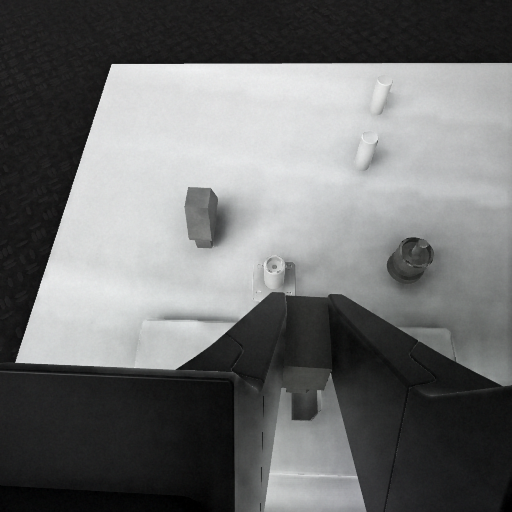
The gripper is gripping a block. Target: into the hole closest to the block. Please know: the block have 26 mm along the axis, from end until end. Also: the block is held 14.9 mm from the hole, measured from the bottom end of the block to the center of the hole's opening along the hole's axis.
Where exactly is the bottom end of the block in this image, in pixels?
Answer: (299, 367)
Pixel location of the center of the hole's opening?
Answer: (306, 391)
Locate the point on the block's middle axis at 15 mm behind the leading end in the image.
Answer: (303, 347)
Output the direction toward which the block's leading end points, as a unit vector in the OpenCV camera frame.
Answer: [0.01, 0.62, 0.79]
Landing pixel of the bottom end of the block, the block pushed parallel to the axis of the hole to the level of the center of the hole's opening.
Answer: (296, 375)
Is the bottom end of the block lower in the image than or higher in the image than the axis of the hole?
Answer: higher
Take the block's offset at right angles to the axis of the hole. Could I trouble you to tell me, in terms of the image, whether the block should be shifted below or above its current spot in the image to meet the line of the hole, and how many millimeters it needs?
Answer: Below, 5.5 mm
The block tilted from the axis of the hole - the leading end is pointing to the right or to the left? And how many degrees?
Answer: 1 degree left
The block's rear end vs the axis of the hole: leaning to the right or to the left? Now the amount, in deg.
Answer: 1 degree right
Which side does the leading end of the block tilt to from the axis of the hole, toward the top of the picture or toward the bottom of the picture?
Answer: down
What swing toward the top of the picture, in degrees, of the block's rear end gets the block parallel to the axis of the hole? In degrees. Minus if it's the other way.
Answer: -11
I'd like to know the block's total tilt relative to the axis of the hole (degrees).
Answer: 11
